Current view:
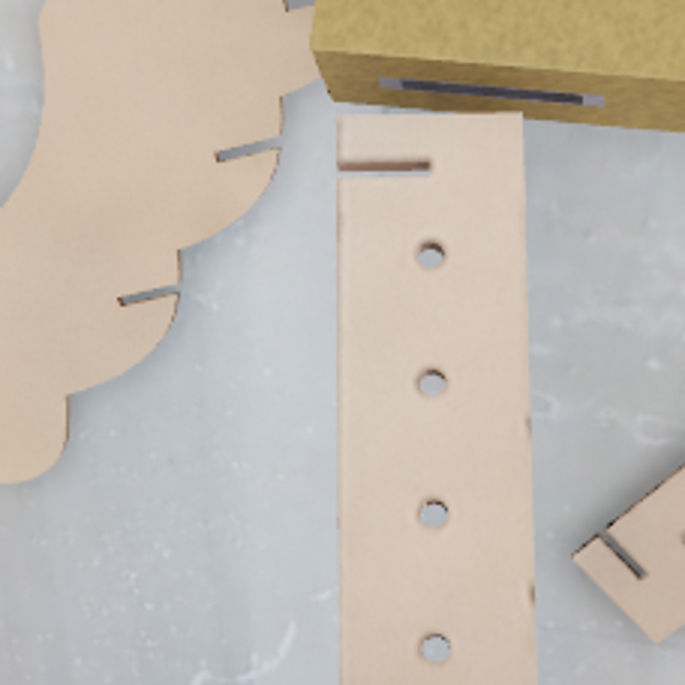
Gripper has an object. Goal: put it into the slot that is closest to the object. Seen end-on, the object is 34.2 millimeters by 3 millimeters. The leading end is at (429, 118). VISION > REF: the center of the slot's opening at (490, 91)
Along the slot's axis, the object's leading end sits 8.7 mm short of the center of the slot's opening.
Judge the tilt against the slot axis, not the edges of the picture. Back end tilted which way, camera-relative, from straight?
Toward the camera.
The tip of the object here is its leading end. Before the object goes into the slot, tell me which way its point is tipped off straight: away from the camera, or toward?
Away
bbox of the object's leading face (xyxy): [336, 112, 522, 124]
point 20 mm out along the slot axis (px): (475, 194)
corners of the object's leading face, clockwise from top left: (336, 115), (522, 112), (521, 121), (337, 124)
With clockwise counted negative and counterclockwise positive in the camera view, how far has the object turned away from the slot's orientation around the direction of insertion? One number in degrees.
-6°
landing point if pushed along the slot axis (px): (436, 73)
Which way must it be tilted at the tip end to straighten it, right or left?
right
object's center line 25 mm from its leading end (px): (431, 246)
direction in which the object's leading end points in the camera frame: [-0.02, -0.99, 0.15]
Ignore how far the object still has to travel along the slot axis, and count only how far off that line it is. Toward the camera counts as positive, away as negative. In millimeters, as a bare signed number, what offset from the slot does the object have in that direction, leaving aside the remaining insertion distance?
3.6
